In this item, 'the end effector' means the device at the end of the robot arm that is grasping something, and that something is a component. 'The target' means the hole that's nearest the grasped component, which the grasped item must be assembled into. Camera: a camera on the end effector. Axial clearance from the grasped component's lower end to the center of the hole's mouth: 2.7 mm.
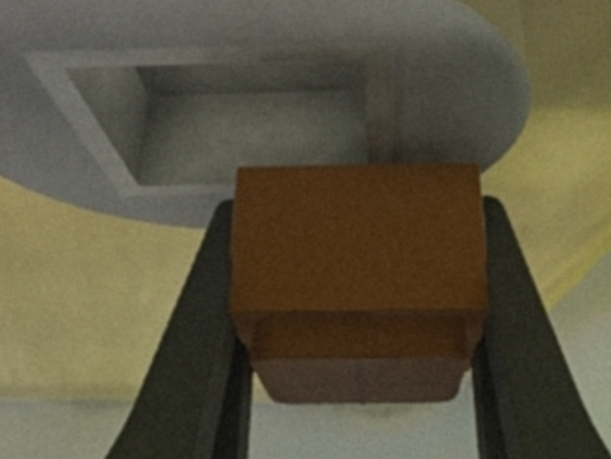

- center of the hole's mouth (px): x=236, y=131
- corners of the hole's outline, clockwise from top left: x=63, y=67, x=364, y=59, x=368, y=179, x=138, y=186
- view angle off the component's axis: 67°
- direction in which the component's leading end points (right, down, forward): [-0.01, -0.86, 0.52]
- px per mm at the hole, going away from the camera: 3.6
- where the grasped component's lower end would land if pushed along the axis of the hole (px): x=360, y=195
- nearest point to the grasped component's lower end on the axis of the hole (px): x=235, y=151
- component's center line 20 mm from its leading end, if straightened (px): x=364, y=352
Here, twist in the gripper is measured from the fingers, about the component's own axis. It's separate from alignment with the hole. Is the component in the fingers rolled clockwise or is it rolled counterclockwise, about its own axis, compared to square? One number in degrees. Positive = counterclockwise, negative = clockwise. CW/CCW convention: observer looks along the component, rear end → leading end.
1
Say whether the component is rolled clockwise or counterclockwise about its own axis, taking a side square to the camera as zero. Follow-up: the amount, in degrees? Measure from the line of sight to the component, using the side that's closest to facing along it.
counterclockwise, 2°
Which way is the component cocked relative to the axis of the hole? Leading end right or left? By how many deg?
right, 1°
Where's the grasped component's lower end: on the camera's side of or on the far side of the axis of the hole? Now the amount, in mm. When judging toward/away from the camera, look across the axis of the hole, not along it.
far side, 20.9 mm
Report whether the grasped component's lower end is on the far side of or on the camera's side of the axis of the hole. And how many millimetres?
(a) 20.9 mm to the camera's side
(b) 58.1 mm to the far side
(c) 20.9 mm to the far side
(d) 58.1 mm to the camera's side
c
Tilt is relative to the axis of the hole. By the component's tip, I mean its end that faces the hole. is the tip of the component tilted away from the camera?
yes
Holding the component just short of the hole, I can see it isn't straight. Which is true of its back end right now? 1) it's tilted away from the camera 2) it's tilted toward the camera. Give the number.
2
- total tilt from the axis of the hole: 2°
